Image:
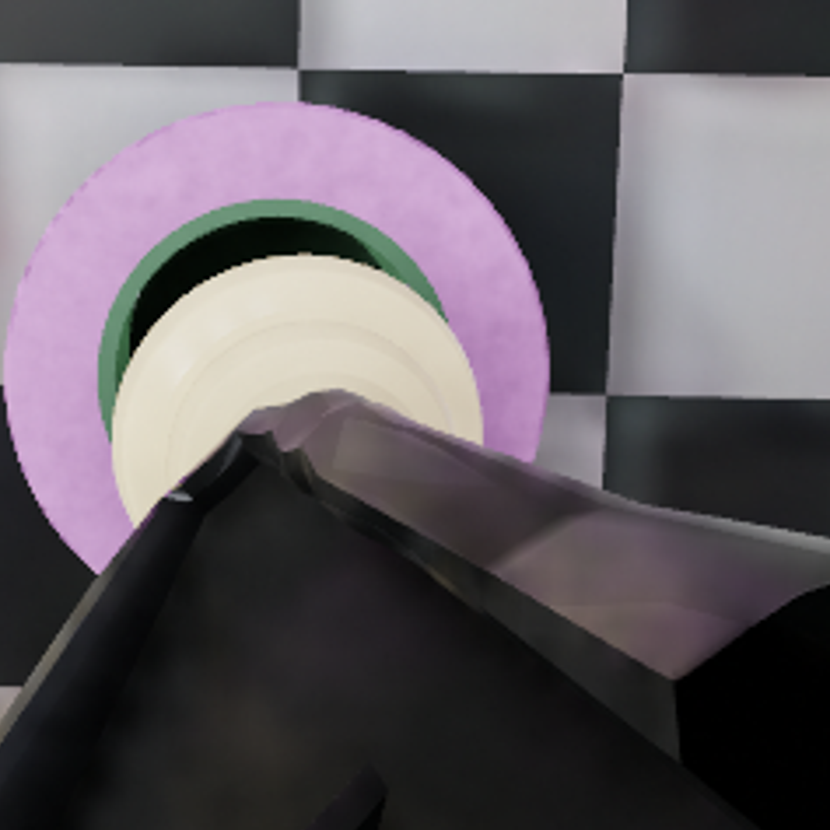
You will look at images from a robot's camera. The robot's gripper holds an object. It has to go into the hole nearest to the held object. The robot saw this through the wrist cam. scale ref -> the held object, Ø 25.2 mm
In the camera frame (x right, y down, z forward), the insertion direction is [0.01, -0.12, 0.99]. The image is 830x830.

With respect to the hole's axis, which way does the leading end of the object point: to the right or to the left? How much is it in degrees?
Left, 6°
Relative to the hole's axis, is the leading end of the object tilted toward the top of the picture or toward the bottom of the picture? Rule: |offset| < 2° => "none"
Up
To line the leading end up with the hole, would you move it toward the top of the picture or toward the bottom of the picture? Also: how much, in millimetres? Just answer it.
0 mm
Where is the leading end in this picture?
x=293, y=429
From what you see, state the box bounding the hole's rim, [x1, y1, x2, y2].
[115, 217, 437, 535]
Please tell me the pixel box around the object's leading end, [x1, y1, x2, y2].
[112, 251, 469, 598]
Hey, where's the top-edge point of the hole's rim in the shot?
x=277, y=216
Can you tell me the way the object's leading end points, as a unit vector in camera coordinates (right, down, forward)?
[-0.08, -0.21, 0.97]
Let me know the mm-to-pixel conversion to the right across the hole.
11.9
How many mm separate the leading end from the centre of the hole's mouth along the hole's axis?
Hard to tell from nearly end-on: roughly 18 to 31 mm. A look from the side would help.
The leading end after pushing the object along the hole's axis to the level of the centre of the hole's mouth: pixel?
x=279, y=381
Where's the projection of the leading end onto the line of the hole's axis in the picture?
x=289, y=425
